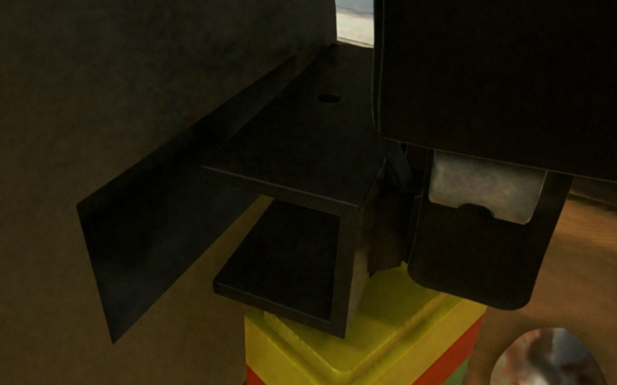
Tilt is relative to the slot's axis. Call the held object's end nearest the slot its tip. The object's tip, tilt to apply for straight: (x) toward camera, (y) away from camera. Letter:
y
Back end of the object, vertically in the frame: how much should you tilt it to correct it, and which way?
4°, down
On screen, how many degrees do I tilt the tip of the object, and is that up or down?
4°, up
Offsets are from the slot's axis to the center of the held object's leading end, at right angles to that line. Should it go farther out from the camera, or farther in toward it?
Farther in toward the camera, 19 mm.
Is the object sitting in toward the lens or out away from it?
out
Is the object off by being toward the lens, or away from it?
Away from the lens, 19 mm.
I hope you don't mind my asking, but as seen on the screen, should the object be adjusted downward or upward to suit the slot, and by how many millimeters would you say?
Downward, 12 mm
